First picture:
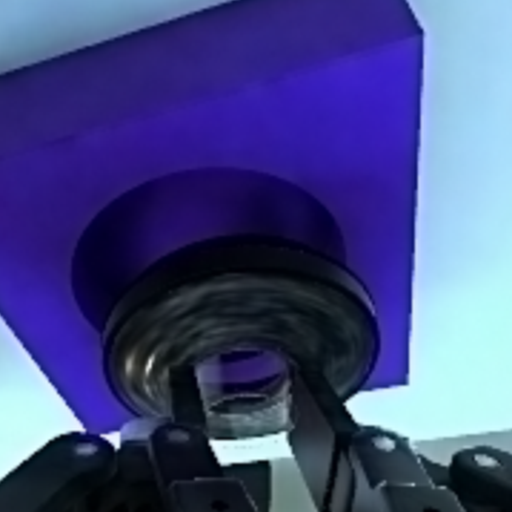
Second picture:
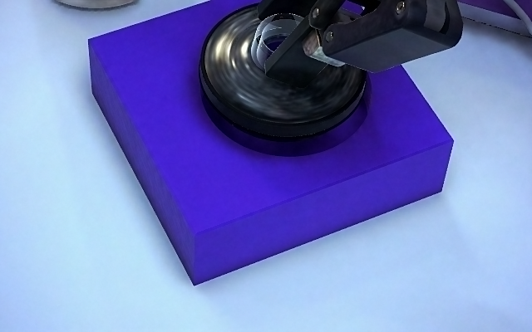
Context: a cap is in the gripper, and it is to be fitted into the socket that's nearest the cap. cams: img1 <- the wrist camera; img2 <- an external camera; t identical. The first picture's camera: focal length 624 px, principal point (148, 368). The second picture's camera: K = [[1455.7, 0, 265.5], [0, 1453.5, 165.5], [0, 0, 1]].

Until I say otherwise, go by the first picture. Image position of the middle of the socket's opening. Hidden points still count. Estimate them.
(206, 283)
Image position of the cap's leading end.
(234, 326)
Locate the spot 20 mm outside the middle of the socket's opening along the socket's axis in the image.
(210, 335)
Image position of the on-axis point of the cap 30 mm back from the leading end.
(243, 411)
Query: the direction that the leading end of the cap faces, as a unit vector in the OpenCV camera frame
[0.00, -0.79, 0.62]
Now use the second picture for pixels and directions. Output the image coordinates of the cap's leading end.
(281, 83)
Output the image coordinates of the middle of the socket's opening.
(286, 88)
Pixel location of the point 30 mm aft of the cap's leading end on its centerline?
(286, 40)
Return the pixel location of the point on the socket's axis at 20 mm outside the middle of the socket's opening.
(288, 60)
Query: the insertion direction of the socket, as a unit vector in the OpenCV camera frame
[-0.05, 0.60, 0.80]
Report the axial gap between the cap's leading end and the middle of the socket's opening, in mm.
13.2 mm
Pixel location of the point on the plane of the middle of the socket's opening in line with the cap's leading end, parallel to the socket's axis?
(279, 101)
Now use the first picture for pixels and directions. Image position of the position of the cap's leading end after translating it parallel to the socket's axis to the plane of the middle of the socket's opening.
(230, 293)
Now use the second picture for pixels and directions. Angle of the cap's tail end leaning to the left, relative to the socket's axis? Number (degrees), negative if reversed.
-1
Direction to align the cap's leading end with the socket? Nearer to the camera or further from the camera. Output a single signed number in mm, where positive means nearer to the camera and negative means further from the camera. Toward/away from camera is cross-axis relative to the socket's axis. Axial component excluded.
-8.4
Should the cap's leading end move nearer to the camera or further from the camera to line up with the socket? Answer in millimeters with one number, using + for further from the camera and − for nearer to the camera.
8.4
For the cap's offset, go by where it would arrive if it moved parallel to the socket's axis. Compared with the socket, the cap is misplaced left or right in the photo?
Left
